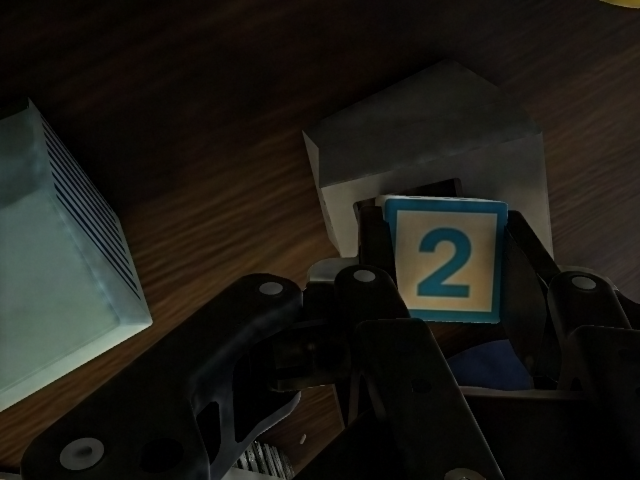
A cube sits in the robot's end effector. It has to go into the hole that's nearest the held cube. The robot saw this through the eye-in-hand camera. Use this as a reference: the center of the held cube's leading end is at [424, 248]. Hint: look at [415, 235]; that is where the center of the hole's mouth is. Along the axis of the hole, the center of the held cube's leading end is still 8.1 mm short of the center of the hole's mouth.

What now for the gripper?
Tilt the cube's back end 6.8 degrees left and 25.2 degrees to the far side, pivoting on its leading end. Roll it 17.2 degrees counterclockwise, as seen from its back end. Move the cube 2 mm left. Then guide it straight in.
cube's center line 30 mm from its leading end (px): [443, 261]
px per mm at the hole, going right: 3.3
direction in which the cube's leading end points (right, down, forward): [0.01, -0.10, 1.00]
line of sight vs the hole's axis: 32.5 degrees
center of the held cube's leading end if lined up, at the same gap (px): [419, 249]
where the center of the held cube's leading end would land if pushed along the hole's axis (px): [420, 233]
